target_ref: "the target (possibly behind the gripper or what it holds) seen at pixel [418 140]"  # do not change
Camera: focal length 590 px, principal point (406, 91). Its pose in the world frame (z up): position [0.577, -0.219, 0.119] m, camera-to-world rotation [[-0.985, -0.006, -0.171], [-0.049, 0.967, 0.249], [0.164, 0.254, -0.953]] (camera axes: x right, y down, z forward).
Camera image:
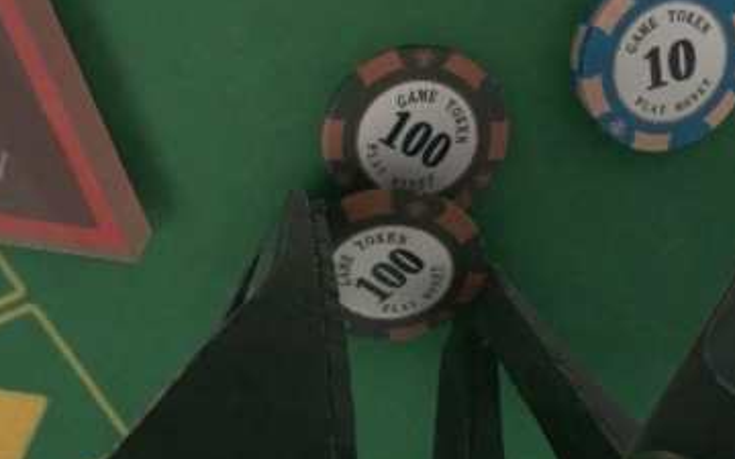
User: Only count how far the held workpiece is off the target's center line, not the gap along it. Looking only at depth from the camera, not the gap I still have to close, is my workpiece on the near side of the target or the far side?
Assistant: It's on the far side.
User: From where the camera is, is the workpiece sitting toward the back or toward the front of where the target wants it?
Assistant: back
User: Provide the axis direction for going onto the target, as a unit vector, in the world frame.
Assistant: [0.00, 0.00, -1.00]
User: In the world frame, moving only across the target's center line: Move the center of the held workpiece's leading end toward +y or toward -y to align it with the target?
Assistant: -y
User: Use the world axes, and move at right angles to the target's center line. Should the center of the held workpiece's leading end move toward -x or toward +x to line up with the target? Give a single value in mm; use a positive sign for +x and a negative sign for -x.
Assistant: -5.8
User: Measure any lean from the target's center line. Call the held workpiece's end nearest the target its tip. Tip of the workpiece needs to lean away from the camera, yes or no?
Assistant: Yes
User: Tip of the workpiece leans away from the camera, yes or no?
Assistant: No
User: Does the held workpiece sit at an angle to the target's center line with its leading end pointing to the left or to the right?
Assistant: Right
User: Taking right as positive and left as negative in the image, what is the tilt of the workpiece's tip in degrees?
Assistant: 8.8°
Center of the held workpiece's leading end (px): (389, 263)
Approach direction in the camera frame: [-0.16, -0.25, 0.95]
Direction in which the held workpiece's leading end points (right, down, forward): [-0.08, -0.47, 0.88]
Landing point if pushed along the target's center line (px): (385, 248)
